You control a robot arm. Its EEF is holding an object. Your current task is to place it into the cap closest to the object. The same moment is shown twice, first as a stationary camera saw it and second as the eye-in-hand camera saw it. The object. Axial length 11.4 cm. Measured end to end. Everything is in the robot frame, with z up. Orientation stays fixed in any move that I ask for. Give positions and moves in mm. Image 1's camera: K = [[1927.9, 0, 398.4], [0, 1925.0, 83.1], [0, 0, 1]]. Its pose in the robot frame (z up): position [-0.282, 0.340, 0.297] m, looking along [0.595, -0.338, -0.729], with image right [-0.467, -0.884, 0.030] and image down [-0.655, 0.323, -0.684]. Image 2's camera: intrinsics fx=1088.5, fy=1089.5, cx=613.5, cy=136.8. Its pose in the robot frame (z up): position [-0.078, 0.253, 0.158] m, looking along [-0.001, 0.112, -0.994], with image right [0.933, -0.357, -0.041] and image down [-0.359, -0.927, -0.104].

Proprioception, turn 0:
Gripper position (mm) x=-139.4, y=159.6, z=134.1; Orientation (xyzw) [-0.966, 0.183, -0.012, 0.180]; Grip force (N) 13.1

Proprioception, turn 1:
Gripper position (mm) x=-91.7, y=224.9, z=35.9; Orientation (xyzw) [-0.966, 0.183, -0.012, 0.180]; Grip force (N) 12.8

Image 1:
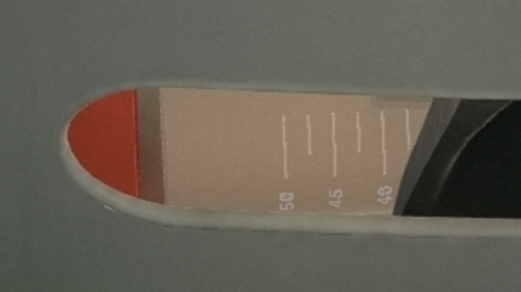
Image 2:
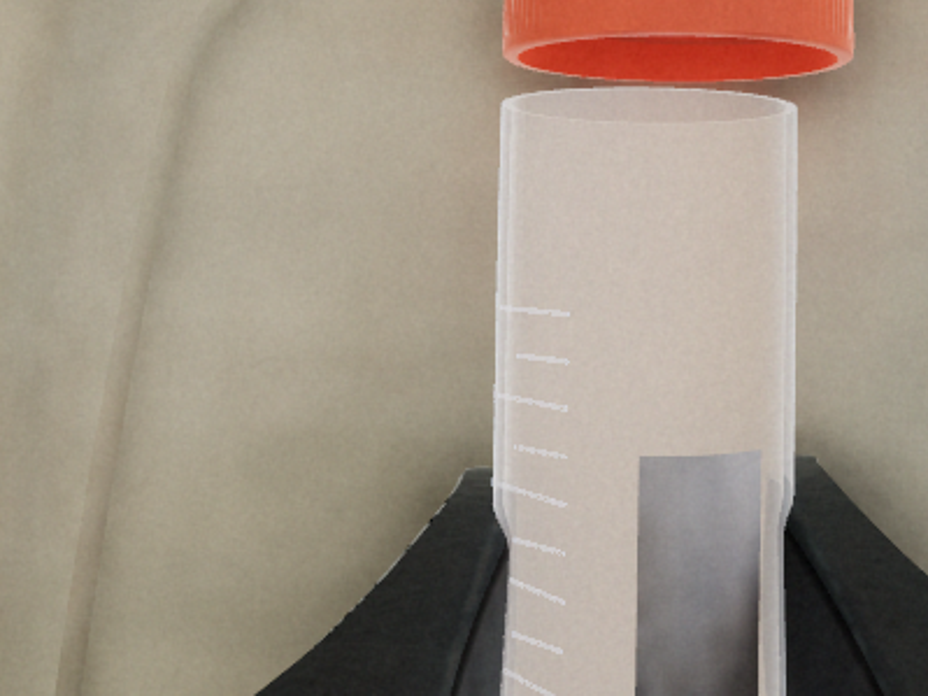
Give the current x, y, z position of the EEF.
x=-91.7, y=224.9, z=35.9
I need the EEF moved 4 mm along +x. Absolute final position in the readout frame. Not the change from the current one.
x=-87.7, y=224.9, z=35.9
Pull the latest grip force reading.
12.8 N
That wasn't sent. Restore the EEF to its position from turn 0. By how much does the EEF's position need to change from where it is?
x=-47.7, y=-65.3, z=98.2
